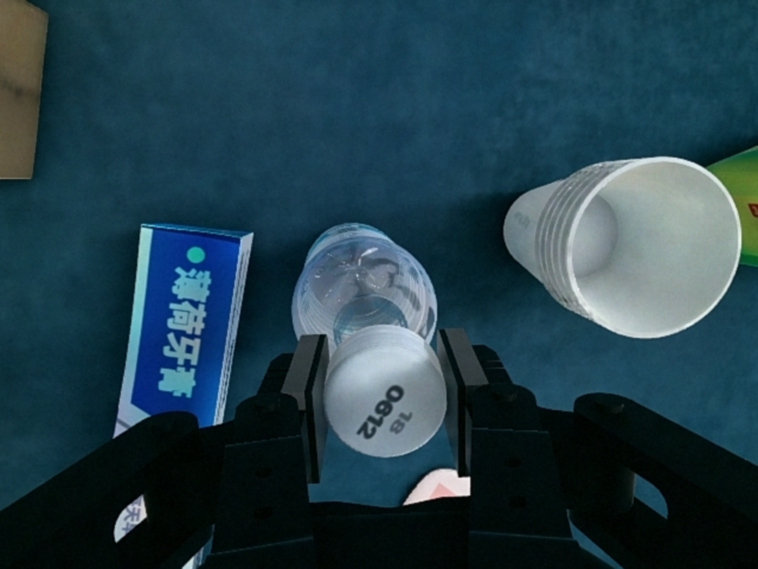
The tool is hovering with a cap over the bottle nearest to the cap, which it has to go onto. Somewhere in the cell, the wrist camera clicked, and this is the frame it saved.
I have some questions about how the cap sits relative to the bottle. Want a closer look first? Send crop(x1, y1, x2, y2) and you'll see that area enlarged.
crop(300, 290, 500, 490)
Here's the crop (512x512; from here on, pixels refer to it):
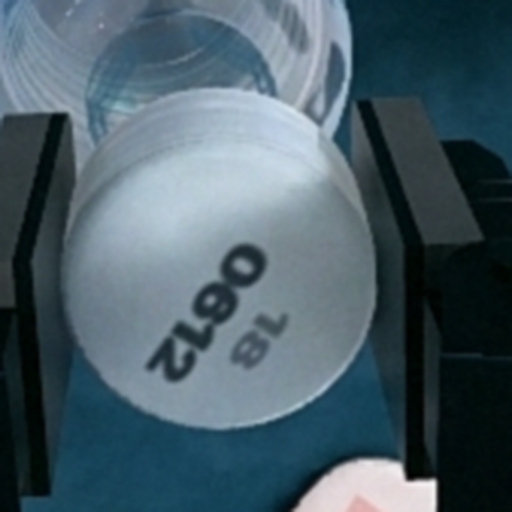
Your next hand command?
Tilt the cap's tail end 6° right and 4° toward the camera, pivoting on its leading end. Then guide it straight on.
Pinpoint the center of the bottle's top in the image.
(190, 135)
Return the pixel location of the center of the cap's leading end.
(215, 220)
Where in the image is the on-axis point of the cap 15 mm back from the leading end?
(218, 288)
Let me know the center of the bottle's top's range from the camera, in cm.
18.6 cm
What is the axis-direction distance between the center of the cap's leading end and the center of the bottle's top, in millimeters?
30.8 mm
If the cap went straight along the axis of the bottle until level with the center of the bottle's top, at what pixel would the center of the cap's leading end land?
(191, 137)
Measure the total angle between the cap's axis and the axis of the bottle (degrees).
7°
